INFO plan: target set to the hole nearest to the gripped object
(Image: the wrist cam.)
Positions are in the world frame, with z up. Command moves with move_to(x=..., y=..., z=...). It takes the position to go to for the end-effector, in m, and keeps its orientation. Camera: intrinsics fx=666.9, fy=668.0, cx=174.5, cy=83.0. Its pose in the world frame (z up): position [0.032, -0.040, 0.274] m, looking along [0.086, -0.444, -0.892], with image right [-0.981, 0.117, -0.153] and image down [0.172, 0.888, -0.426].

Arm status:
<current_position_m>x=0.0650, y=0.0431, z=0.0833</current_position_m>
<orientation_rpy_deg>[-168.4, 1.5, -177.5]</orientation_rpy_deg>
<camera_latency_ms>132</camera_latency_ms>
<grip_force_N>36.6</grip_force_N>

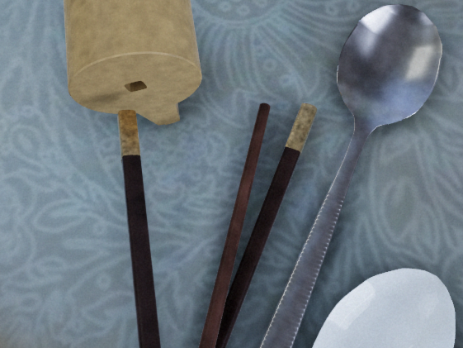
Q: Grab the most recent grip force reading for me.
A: 36.6 N
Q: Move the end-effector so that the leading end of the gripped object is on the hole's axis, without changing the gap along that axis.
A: move_to(x=0.0599, y=0.0431, z=0.0855)
